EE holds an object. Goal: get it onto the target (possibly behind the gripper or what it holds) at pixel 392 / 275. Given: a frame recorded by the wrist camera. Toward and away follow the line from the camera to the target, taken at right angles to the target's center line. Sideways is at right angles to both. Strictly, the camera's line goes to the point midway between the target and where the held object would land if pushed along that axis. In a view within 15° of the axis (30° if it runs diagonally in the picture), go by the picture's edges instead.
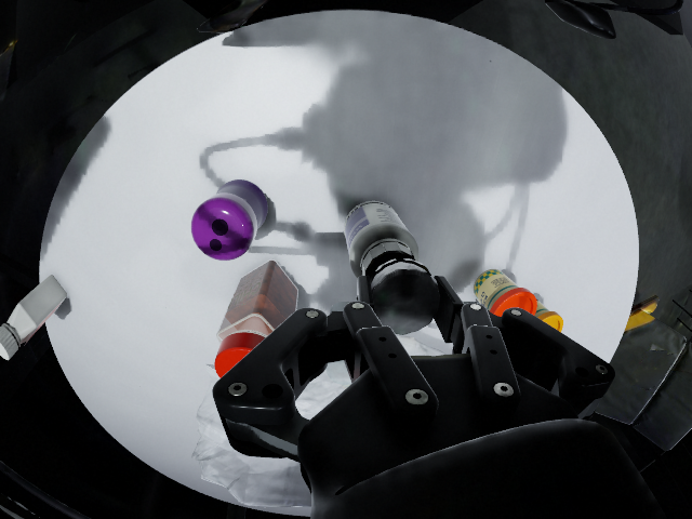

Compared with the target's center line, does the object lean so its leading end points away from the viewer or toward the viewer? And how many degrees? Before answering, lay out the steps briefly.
If it were straight, the object would be seen about 36° from end-on
It's seen about 25° from end-on
Its rear end leans 36 - 25 = 11° toward the viewer, so its leading end points away from the viewer
So: Away, 11°
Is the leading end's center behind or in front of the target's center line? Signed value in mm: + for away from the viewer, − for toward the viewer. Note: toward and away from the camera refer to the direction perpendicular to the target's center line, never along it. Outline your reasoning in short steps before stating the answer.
Leading end at (400, 292), target at (392, 275)
Gap along the axis ≈ 13.1 mm
Pushed straight on, it lands at (395, 280)
Its miss has a component of 5.4 px away from the viewer
Scale that way ≈ 1.4 px/mm
Offset = 5.4 / 1.4 = 3.9 mm
So: 3.9
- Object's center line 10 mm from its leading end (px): (404, 299)
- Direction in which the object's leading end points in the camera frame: [0.00, -0.29, 0.96]
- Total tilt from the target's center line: 11°
